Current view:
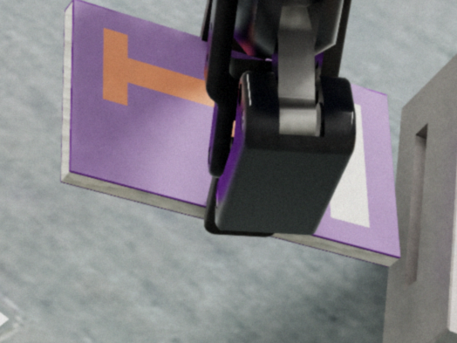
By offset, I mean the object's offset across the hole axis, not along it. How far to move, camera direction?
3 mm away from the camera.

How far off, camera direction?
3 mm too close to the camera.

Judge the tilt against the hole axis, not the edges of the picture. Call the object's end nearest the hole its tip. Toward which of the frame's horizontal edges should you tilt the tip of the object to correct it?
Toward the bottom edge

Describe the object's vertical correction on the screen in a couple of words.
Move it down

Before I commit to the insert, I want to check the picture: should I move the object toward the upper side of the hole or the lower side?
Move it toward the lower side in the picture.

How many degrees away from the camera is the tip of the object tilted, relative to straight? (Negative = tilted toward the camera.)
7°
